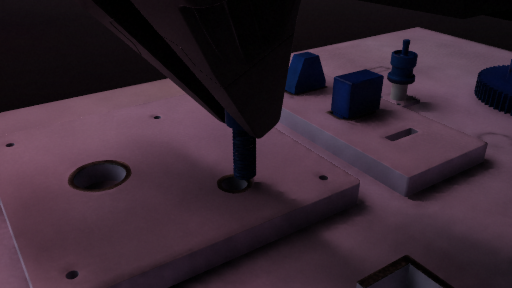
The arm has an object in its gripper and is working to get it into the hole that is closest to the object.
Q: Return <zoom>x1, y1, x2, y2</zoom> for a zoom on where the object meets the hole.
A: <zoom>190, 100, 290, 200</zoom>
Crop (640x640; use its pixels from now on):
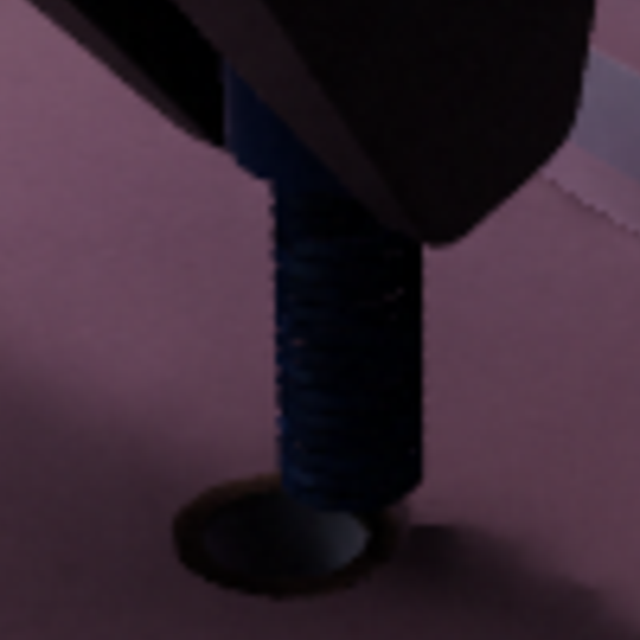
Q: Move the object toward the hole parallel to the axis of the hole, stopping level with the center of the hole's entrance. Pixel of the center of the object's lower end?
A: (351, 534)
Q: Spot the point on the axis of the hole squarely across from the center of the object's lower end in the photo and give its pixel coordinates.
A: (284, 473)
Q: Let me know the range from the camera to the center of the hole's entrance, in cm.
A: 17.3 cm
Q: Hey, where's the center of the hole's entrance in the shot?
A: (285, 533)
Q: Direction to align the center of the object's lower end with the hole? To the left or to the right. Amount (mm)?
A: 3.7 mm left
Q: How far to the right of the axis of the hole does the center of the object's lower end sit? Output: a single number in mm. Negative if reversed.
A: +3.7
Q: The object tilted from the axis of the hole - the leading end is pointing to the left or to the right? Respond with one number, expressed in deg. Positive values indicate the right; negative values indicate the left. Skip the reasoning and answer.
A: 0
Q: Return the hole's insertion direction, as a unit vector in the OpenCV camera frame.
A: [-0.01, 0.89, 0.46]
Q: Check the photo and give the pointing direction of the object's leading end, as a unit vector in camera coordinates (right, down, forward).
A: [0.00, 0.88, 0.47]
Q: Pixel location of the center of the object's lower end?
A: (351, 475)
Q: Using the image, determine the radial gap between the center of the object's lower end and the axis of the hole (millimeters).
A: 3.7
